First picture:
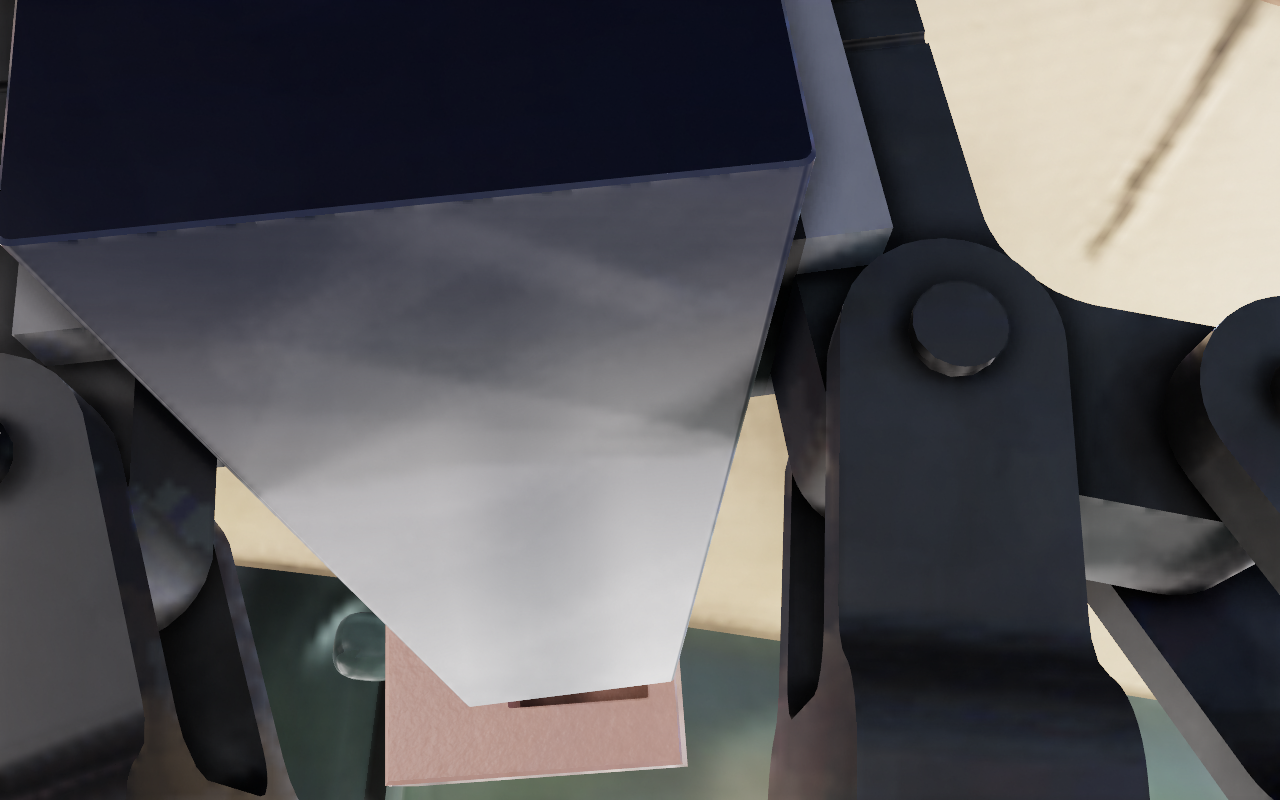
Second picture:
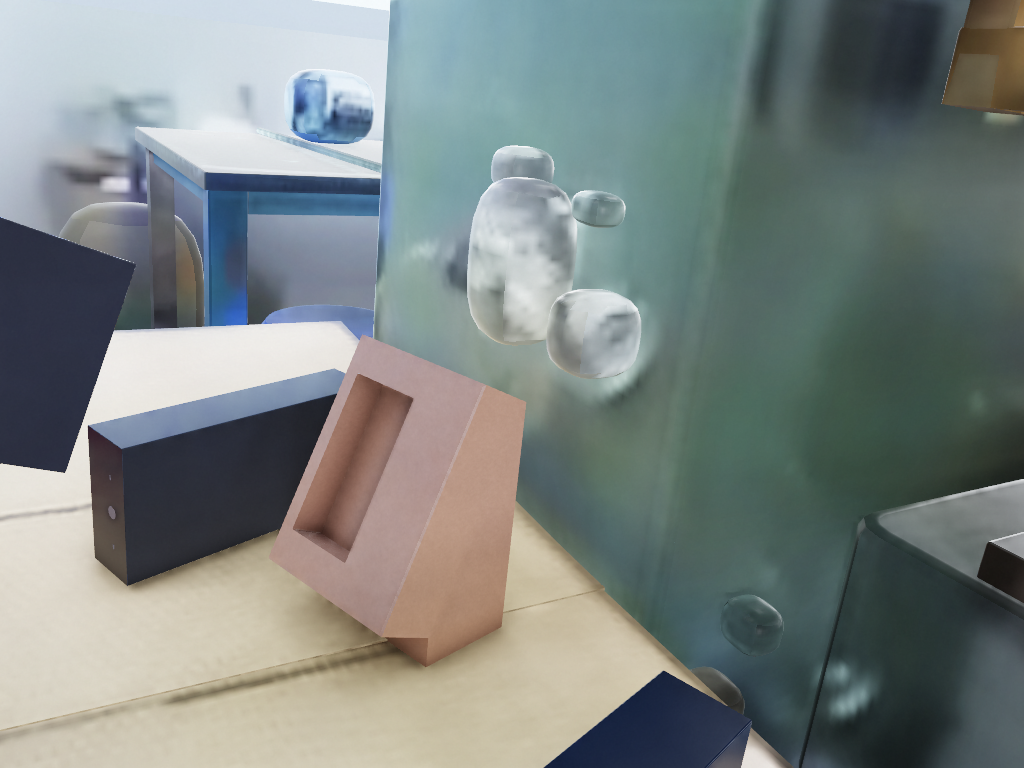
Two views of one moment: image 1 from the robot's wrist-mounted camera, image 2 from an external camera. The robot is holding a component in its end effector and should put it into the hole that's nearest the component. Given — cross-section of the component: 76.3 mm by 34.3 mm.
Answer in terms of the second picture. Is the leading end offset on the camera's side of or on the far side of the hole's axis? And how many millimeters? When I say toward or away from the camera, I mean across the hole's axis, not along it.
Far side, 12 mm
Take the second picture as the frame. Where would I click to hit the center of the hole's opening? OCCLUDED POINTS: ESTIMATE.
x=351, y=465
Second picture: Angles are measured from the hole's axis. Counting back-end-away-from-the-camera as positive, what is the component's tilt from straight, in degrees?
6 degrees
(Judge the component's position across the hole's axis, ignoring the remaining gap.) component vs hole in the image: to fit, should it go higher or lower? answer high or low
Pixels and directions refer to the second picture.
low
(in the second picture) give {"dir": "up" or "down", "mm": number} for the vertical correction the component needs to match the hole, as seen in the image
{"dir": "down", "mm": 14}
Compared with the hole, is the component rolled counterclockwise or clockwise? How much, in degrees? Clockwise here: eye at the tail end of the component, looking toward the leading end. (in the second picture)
Counterclockwise, 3 degrees
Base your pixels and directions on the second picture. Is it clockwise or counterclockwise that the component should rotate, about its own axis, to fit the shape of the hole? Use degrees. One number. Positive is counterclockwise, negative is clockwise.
-3
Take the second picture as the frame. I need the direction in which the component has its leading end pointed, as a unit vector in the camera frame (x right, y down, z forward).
[0.62, 0.22, 0.75]
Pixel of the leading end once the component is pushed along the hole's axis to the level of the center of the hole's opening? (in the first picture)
x=622, y=595
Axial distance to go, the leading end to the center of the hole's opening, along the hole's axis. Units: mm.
135 mm
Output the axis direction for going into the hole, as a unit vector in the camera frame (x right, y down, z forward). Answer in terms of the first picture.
[0.08, 0.32, 0.95]
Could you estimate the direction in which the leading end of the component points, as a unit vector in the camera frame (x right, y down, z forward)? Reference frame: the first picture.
[-0.01, 0.37, 0.93]
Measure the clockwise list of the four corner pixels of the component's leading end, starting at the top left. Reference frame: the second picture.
x=96, y=251, x=137, y=264, x=66, y=473, x=30, y=446
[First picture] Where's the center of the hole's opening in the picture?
x=570, y=558
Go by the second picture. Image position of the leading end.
x=82, y=358
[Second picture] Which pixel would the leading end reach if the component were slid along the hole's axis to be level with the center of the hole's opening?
x=341, y=432
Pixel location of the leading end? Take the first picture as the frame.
x=549, y=475
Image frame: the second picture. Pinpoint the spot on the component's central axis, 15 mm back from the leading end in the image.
x=39, y=347
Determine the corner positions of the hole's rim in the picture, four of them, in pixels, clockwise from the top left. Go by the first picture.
x=499, y=430, x=629, y=419, x=648, y=697, x=507, y=708
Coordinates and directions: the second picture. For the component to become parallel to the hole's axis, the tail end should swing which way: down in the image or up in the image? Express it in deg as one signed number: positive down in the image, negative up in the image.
-2
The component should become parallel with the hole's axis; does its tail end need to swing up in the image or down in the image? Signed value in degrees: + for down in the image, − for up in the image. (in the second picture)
-2
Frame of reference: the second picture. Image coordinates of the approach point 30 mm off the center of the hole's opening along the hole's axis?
x=305, y=454
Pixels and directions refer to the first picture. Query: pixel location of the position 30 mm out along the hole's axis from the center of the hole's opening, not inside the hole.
x=555, y=537
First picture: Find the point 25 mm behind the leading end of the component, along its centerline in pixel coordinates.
x=539, y=426
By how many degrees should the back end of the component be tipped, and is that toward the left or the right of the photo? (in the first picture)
5°, toward the left.
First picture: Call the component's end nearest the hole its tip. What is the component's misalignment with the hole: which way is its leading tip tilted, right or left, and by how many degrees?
Left, 5 degrees
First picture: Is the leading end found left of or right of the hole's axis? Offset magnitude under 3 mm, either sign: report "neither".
Right
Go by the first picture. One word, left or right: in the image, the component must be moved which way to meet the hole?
left
